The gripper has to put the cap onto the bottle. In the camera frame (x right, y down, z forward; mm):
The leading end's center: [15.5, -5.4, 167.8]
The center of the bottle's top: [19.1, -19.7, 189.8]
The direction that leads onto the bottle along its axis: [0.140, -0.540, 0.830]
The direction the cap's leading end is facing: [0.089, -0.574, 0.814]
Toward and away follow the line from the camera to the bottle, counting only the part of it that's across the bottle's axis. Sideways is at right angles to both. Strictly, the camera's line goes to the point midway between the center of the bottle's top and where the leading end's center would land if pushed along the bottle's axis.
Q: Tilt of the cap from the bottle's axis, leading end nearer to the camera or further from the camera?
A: Nearer
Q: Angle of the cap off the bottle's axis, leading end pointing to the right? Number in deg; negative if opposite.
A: -3.1
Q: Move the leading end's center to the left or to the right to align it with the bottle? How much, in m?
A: 0.0001 m left
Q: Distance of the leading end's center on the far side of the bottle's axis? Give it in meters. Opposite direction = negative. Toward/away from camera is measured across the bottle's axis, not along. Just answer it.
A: 0.0000
